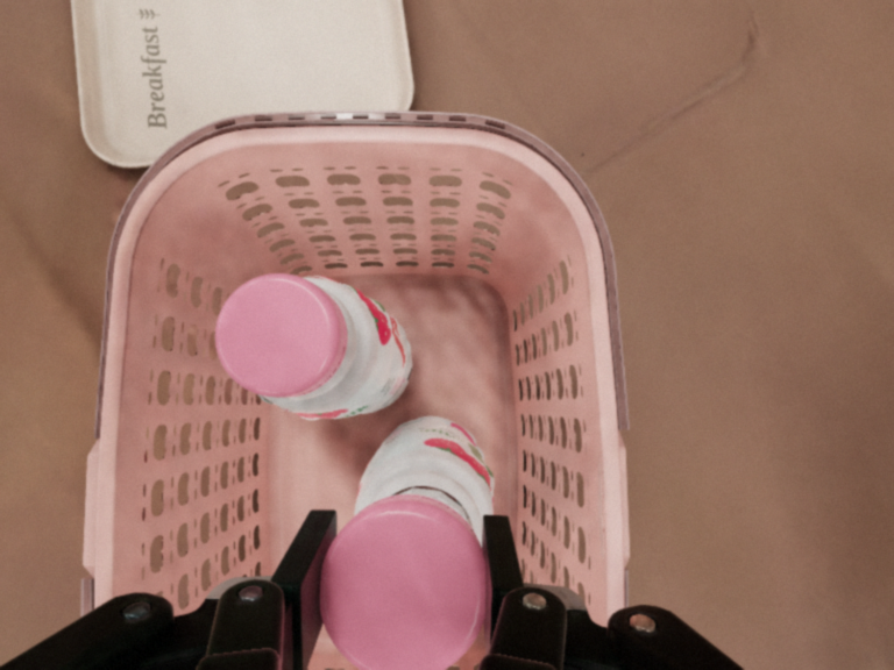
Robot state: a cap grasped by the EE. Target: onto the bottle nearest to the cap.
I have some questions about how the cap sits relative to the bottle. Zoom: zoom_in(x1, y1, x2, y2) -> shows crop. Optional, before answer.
zoom_in(300, 390, 580, 670)
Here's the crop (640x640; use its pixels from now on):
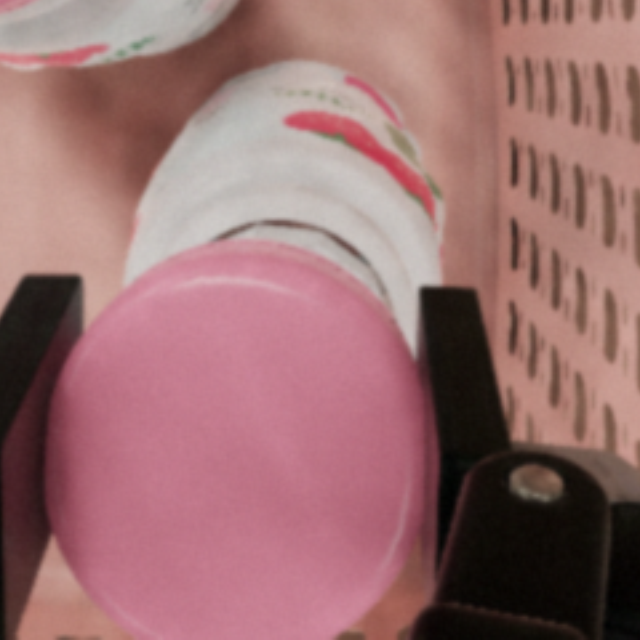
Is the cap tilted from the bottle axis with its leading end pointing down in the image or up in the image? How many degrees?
down, 4°
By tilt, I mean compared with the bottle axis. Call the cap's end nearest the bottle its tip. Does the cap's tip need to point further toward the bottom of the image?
No
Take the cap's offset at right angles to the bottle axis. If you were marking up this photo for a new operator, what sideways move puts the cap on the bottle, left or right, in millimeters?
Right, 1.9 mm
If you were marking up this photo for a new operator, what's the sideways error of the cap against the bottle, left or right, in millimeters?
Left, 1.9 mm
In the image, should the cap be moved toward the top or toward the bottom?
Bottom
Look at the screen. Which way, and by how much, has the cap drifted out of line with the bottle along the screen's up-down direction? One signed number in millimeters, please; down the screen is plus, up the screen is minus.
-2.5 mm
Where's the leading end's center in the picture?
(245, 423)
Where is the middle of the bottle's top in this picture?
(274, 369)
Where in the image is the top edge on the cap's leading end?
(247, 238)
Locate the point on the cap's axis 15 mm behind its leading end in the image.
(236, 457)
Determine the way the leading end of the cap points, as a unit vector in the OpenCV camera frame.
[-0.01, 0.17, 0.99]
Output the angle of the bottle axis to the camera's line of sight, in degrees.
15°
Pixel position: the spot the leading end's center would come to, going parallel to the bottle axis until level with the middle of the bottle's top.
(260, 350)
